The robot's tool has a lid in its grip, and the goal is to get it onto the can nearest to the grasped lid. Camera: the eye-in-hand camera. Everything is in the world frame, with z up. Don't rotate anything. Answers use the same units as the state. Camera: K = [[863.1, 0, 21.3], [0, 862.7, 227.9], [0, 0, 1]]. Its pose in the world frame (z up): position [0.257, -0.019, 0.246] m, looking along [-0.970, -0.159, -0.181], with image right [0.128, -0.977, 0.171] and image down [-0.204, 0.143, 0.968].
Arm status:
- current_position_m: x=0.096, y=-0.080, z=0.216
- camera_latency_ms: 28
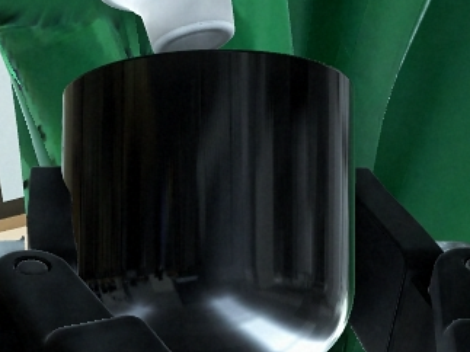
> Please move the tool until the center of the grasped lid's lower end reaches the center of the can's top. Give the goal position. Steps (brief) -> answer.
Now at x=0.096, y=-0.080, z=0.216
Move by x=0.002, y=0.000, z=-0.010
x: 0.096 + 0.002 = 0.098
y: -0.080 + 0.000 = -0.080
z: 0.216 - 0.010 = 0.206
Final answer: x=0.098, y=-0.080, z=0.206
